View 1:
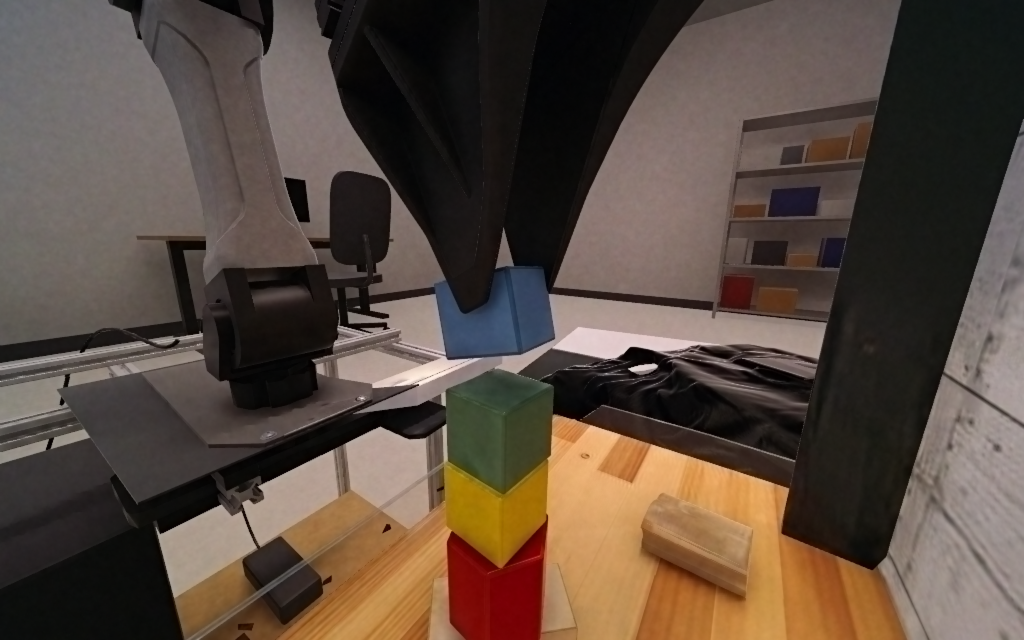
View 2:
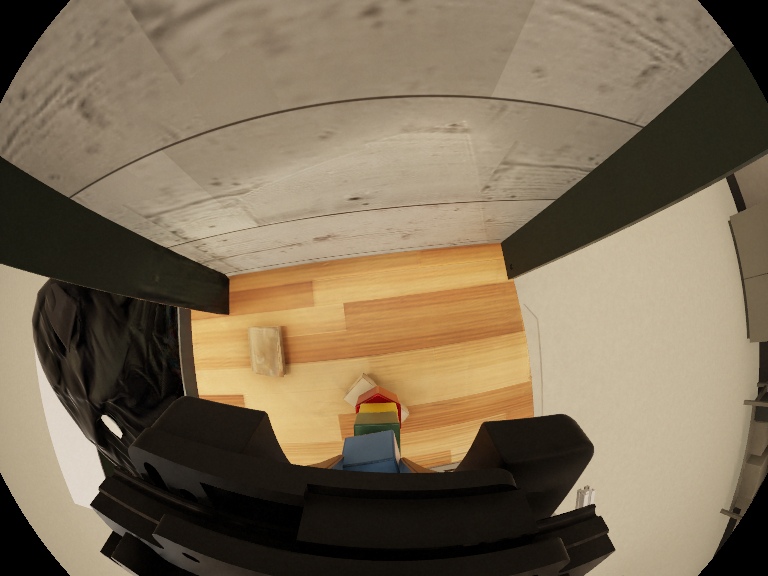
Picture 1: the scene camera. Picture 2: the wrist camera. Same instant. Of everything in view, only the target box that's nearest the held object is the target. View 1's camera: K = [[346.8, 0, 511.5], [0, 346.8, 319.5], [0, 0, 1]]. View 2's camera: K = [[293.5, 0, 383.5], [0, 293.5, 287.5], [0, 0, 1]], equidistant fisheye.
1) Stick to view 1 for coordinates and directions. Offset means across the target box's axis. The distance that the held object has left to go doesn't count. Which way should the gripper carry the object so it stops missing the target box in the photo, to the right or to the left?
It should carry it to the left.
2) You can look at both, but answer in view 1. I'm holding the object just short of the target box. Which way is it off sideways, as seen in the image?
Right.
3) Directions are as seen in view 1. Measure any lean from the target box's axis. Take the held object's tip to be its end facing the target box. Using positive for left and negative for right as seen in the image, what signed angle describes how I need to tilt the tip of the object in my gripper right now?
10°
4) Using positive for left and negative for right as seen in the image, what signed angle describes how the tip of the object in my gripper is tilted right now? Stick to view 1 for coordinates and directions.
-10°
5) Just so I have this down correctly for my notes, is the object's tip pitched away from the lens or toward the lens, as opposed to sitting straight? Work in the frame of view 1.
Toward
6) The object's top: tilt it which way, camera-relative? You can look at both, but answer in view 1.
Toward the camera.
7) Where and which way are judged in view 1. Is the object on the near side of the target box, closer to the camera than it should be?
No
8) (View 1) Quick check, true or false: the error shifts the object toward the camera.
False
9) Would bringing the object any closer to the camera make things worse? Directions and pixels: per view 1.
No
